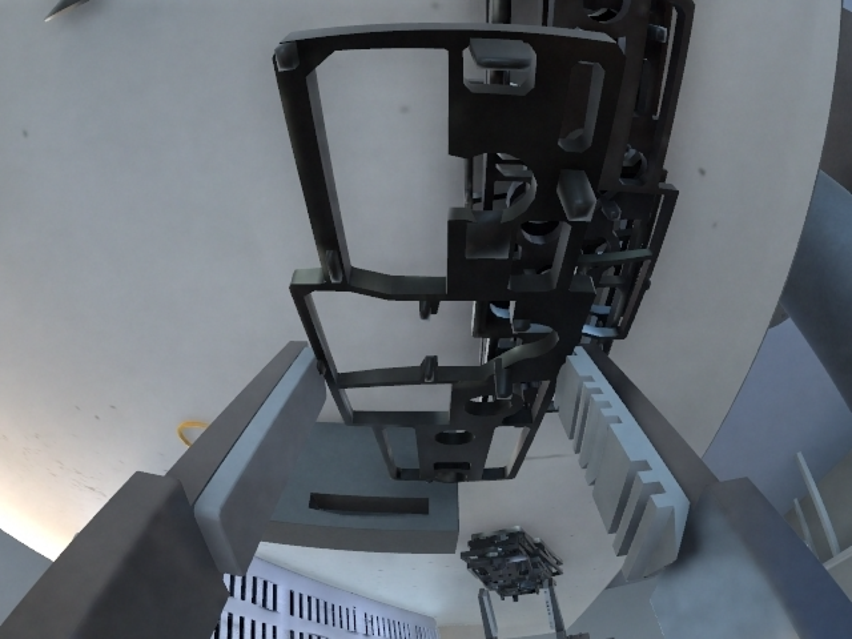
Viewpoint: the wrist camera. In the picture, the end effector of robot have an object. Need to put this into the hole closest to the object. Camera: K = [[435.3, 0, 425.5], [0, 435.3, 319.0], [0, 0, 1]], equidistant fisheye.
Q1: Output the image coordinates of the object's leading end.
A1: [452, 477]

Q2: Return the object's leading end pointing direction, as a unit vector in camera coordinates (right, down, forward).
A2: [0.03, 0.62, 0.78]

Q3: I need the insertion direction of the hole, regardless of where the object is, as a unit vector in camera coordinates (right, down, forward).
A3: [0.00, 0.74, 0.68]

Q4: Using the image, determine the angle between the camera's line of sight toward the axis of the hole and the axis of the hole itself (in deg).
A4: 24°

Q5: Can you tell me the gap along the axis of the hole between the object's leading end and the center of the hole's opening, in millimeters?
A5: 17.5 mm

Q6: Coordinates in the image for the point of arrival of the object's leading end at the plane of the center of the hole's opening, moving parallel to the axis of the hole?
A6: [450, 499]

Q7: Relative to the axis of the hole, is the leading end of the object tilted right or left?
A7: right

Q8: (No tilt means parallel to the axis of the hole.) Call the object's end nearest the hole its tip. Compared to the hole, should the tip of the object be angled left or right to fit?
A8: Left.

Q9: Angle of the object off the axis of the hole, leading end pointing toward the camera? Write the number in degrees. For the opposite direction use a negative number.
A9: -9

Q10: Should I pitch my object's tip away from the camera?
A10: No.
